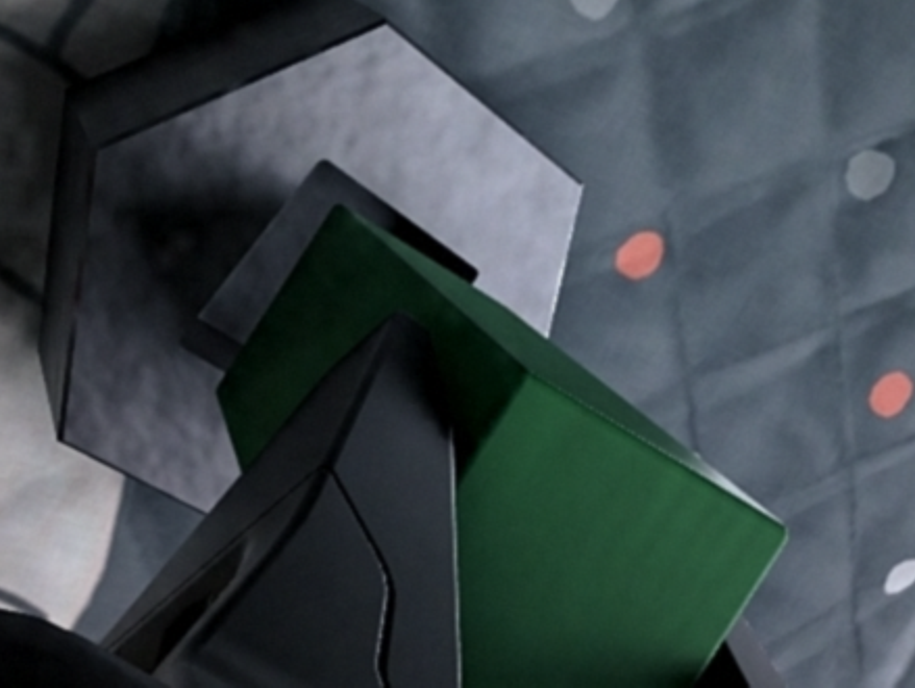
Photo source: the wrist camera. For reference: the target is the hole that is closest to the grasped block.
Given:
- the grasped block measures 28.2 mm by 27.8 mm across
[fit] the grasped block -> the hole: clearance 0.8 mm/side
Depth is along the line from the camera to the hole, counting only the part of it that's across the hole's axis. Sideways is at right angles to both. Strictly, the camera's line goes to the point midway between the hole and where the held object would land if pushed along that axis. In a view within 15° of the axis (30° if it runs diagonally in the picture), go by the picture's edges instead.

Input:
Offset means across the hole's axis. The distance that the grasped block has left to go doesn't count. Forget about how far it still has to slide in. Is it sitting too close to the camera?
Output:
No
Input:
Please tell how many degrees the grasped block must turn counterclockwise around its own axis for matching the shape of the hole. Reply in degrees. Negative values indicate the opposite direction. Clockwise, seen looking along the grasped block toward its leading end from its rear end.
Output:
-4
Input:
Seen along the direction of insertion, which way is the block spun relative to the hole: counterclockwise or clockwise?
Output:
It's spun counterclockwise.
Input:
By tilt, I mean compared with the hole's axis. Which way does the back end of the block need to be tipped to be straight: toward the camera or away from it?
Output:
The back end needs to be tipped away from the camera.
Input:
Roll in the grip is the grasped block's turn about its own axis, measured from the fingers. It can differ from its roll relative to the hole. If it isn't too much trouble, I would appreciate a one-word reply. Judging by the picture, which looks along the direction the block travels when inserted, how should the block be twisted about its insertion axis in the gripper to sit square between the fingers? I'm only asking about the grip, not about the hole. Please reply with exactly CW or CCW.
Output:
CW
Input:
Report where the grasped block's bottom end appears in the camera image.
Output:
(364, 348)
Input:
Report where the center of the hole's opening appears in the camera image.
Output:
(335, 306)
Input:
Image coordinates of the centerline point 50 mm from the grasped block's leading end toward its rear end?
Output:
(488, 513)
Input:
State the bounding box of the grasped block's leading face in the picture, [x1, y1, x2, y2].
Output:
[211, 199, 509, 489]
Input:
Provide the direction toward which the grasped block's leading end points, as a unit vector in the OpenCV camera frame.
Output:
[-0.26, -0.17, 0.95]
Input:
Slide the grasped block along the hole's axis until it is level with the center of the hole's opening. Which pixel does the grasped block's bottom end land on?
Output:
(348, 327)
